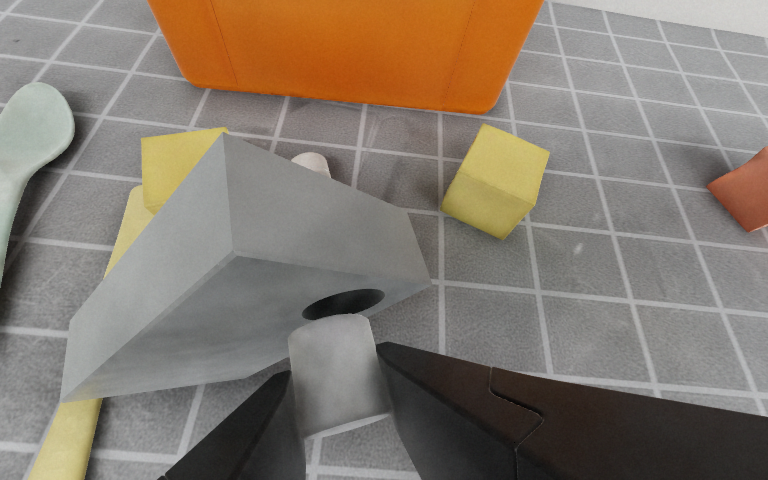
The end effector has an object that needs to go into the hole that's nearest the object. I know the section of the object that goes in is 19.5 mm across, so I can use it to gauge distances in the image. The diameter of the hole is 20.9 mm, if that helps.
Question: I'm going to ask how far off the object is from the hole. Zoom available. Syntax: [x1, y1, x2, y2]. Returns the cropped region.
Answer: [140, 200, 380, 440]
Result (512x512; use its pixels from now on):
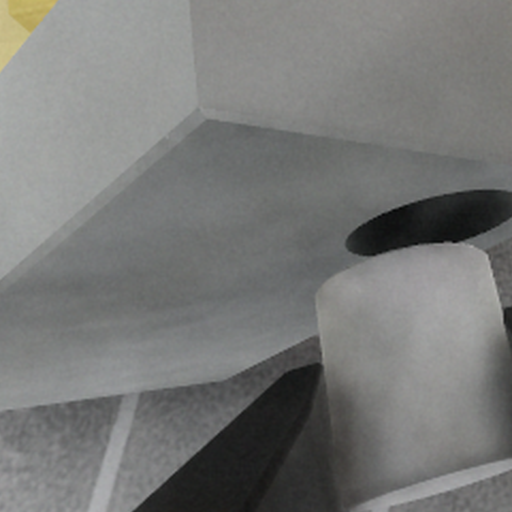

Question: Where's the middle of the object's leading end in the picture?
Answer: [403, 278]

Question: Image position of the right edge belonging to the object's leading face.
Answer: [488, 258]

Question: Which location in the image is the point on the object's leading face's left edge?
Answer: [315, 299]

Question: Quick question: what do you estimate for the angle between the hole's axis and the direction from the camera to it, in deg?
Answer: 74 deg

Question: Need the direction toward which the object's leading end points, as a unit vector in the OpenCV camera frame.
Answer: [-0.26, -0.82, 0.51]

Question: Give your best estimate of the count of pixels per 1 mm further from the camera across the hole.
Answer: 2.5

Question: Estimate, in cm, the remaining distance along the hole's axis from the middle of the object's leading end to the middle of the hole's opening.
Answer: 0.5 cm

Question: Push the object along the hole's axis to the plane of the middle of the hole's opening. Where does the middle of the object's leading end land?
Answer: [395, 235]

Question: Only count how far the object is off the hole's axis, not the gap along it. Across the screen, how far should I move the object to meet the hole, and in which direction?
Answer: 5 mm to the right

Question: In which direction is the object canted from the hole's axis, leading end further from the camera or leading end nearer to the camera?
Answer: further

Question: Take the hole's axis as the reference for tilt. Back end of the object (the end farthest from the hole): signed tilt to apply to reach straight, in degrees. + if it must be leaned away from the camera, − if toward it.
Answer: 6°
